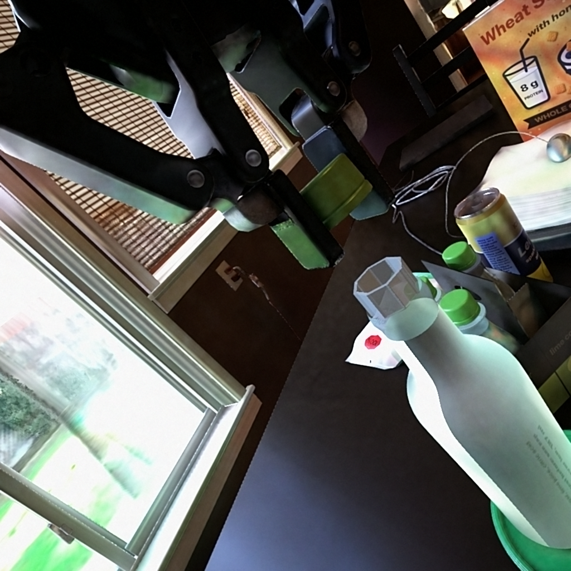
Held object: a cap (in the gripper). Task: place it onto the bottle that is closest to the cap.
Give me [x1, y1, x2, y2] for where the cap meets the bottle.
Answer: [260, 150, 460, 350]
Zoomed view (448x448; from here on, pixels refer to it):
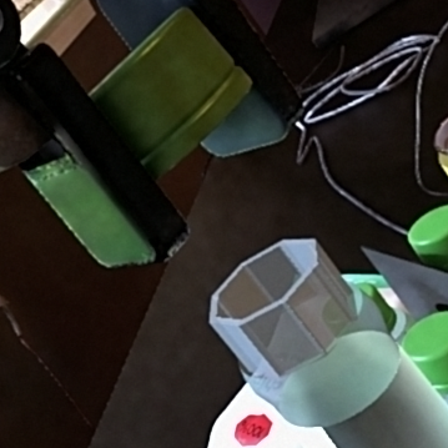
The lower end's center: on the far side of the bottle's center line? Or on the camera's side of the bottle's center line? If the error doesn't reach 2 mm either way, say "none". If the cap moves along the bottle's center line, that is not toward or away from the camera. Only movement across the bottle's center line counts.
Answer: Far side
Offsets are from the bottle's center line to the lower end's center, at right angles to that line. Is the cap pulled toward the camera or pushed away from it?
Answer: pushed
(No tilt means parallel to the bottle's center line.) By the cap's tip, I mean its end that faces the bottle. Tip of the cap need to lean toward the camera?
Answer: No
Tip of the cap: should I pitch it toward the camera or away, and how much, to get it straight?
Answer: Away, 7.2°
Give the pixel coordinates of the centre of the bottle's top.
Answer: x=261, y=281
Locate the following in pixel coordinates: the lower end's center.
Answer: x=185, y=140
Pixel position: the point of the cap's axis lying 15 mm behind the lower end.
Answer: x=123, y=70
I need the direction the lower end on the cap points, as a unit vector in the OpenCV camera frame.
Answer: [0.68, 0.71, 0.17]
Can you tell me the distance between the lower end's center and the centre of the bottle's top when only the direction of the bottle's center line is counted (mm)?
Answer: 27 mm
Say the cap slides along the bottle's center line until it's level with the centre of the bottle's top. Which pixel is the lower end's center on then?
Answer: x=276, y=260
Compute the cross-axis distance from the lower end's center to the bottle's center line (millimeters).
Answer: 5 mm
